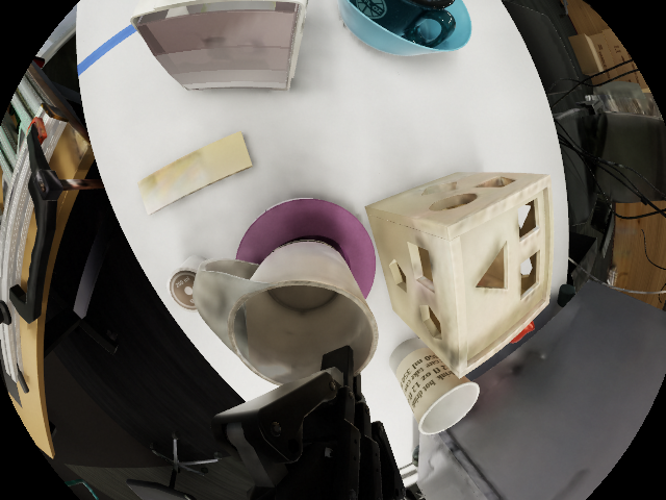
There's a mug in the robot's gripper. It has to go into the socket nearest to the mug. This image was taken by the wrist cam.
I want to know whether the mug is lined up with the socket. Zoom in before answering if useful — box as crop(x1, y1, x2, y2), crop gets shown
crop(210, 180, 400, 370)
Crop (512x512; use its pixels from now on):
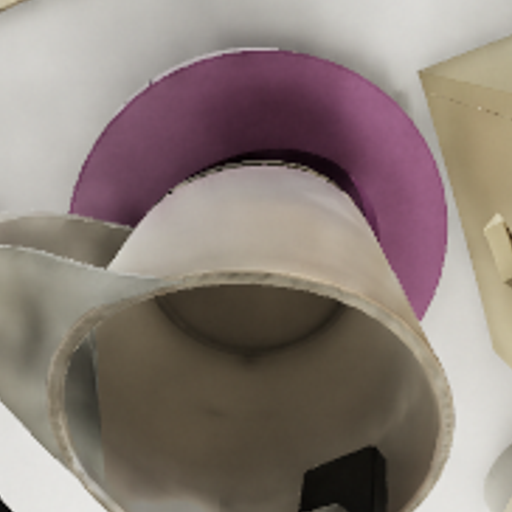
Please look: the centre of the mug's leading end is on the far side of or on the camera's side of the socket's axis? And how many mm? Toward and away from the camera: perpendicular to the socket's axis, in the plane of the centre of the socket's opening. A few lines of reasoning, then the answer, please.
Leading end at [251, 261], socket at [264, 250]
Gap along the axis ≈ 11.4 mm
Pushed straight in, it lands at [247, 251]
Its miss has a component of 5.2 px towards the camera
Scale that way ≈ 2.57 px/mm
Offset = 5.2 / 2.57 = 2.0 mm
Final answer: camera's side, 2.0 mm
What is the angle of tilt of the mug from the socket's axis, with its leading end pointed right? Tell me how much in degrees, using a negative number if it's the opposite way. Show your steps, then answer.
Leading end at [251, 261]
50 mm back along its center line: [252, 323]
If it were straight, that would be at [272, 322]
The difference has a component of 19.6 px left
At about 3.58 px/mm, that's 19.6 / 3.58 = 5.5 mm
Its rear end leans asin(5.5 / 50) = 6° that way, so its leading end points right
Final answer: +6
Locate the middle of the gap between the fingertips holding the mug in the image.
[354, 477]
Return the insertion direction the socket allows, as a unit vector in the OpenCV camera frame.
[-0.23, -0.23, 0.94]
